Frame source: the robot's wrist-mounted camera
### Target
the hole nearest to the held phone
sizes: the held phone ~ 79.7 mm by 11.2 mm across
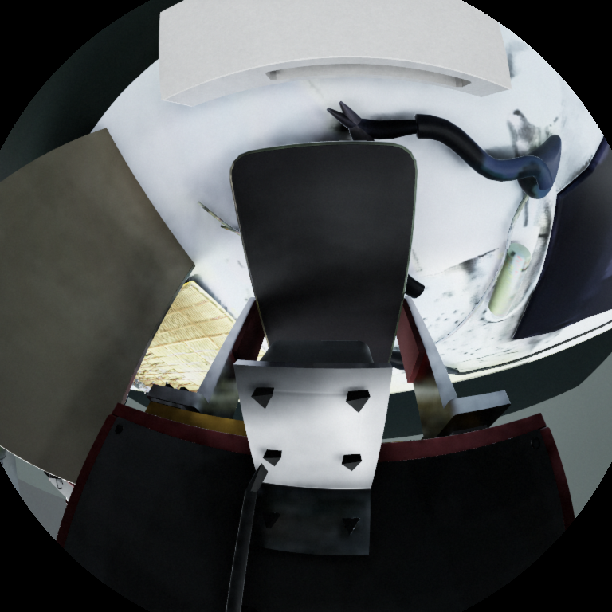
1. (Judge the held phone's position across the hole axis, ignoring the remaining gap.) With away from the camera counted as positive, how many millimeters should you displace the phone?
-4 mm
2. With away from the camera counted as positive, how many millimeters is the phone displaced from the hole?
4 mm
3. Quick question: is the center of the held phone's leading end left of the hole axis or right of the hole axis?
left
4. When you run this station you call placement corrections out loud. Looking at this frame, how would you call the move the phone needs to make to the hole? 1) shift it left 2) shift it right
2
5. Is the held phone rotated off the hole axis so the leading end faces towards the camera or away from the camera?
towards
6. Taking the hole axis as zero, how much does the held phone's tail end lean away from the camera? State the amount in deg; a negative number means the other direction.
2.6
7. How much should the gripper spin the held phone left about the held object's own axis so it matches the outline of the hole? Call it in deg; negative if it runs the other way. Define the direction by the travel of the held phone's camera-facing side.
0.6
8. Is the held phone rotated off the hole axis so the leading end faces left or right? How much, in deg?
0.4° right
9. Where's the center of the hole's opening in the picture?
[372, 69]
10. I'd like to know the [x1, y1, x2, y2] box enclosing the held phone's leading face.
[238, 140, 403, 152]
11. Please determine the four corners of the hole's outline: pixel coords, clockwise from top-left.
[263, 72], [473, 82], [460, 88], [272, 81]
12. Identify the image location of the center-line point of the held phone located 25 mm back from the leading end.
[324, 198]
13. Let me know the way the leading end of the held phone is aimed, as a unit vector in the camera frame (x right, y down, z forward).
[-0.09, -0.80, -0.60]
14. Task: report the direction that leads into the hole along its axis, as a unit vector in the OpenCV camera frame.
[-0.08, -0.82, -0.56]
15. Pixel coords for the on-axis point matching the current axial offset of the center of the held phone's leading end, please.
[378, 140]
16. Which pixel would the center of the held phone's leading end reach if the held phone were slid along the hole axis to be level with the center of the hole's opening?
[313, 74]
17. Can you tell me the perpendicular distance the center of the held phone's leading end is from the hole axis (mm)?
23
